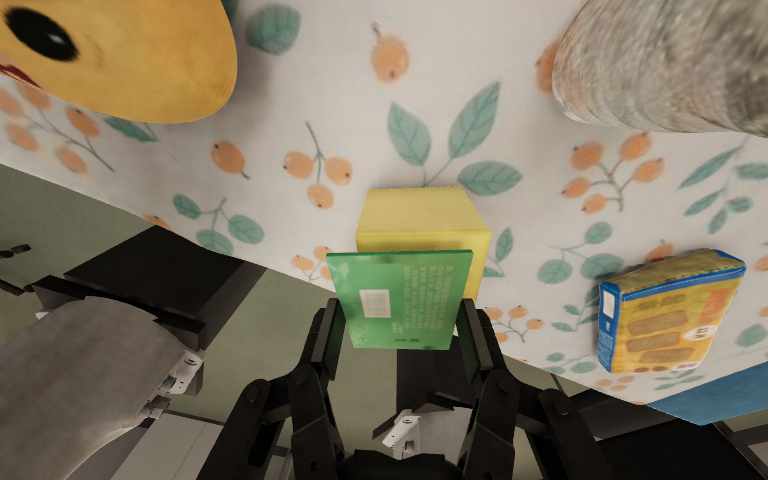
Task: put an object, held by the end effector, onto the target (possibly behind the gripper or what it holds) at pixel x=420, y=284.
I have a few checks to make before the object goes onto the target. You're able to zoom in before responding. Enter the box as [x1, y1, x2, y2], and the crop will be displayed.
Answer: [260, 100, 600, 440]
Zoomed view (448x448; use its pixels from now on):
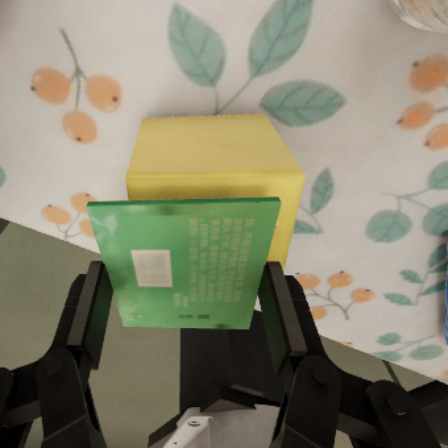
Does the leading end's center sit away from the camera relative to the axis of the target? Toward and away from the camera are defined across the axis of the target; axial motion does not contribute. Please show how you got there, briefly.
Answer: Leading end at (183, 274), target at (210, 242)
Gap along the axis ≈ 8.0 mm
Pushed straight on, it lands at (183, 260)
Its miss has a component of 17.1 px away from the camera
Scale that way ≈ 1.53 px/mm
Offset = 17.1 / 1.53 = 11.2 mm
Final answer: yes
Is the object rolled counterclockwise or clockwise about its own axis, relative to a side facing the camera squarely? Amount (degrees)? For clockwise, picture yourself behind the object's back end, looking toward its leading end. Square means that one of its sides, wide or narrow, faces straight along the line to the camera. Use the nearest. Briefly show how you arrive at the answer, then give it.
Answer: Across its leading end, its midline runs from (109, 273) to (260, 274)
Square to the camera, that would run from (108, 272) to (259, 275)
So it's rolled about 2° counterclockwise
Final answer: counterclockwise, 2 deg
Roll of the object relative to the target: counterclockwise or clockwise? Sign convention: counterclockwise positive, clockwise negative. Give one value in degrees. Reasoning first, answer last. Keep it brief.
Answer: Across its leading end, its midline runs from (109, 273) to (260, 274)
Matched to the target, that would run from (109, 273) to (259, 274)
So it's rolled about 0°
Final answer: 0
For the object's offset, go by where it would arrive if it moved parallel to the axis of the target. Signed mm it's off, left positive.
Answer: 13.3 mm
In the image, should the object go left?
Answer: No
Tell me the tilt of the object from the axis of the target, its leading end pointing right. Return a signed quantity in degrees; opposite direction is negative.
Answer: 0
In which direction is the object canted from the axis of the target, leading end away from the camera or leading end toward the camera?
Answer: toward
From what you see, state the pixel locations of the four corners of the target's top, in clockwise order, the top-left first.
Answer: (123, 177), (308, 174), (278, 293), (140, 291)
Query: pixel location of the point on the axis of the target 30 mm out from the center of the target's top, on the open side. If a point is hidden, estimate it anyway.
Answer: (217, 300)
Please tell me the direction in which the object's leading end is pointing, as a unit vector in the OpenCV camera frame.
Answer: [0.05, -0.64, 0.76]
